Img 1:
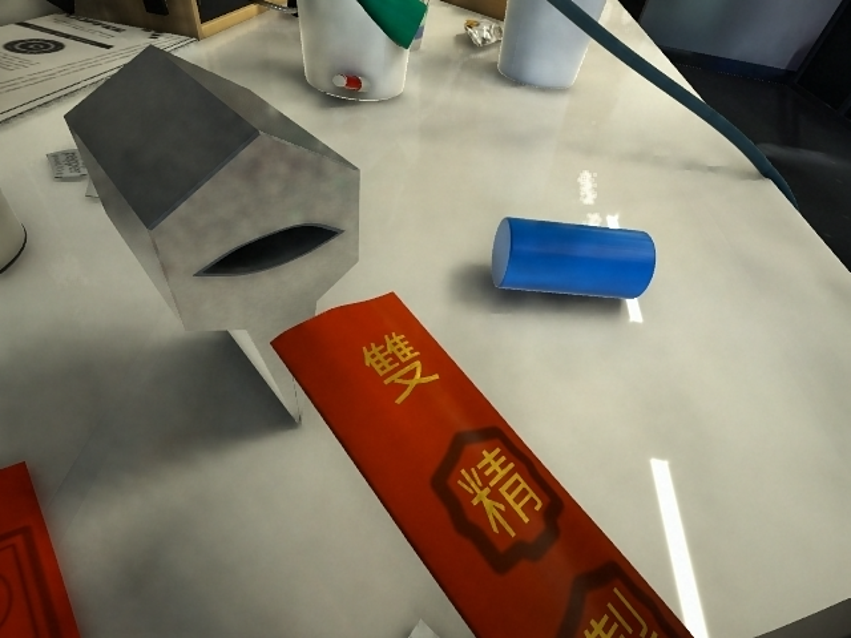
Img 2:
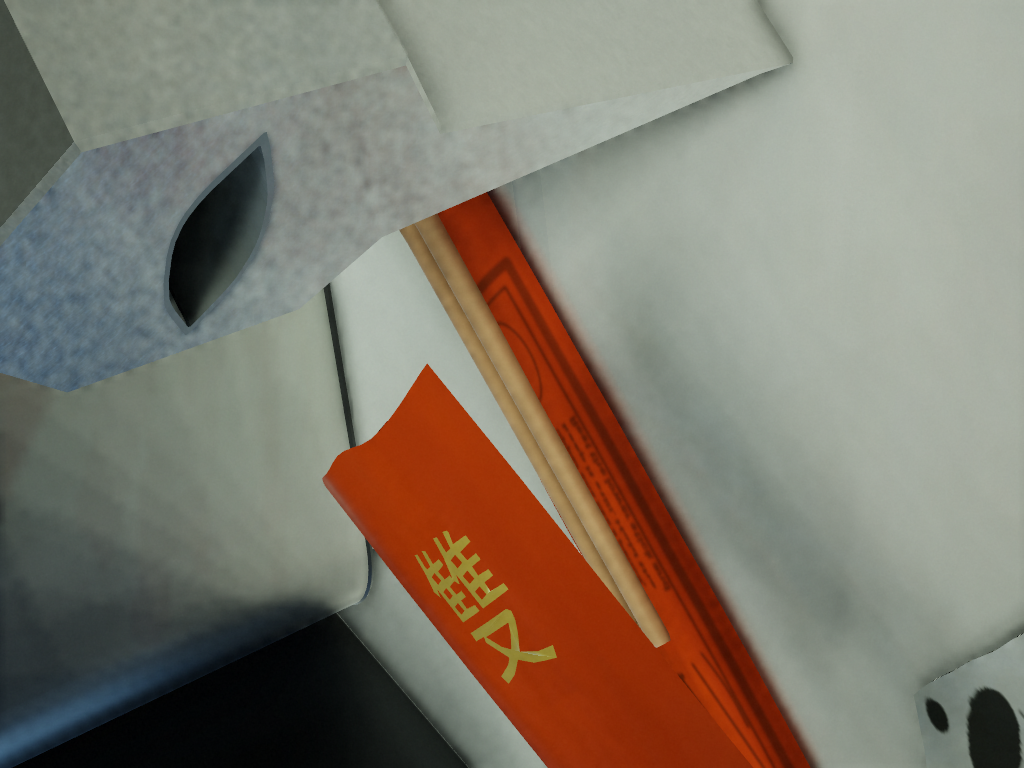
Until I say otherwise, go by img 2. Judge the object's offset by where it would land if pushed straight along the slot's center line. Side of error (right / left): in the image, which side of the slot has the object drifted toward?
Right

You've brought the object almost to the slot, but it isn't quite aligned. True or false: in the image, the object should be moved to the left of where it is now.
True

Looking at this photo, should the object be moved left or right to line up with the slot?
It should be moved left.

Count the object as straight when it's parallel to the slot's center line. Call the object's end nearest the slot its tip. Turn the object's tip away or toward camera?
away

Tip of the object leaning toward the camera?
Yes

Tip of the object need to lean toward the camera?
No

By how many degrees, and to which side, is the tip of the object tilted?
11° to the left

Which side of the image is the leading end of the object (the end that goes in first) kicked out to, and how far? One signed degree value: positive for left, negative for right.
11°

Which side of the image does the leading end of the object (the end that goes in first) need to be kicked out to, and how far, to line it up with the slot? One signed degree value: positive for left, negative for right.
-11°
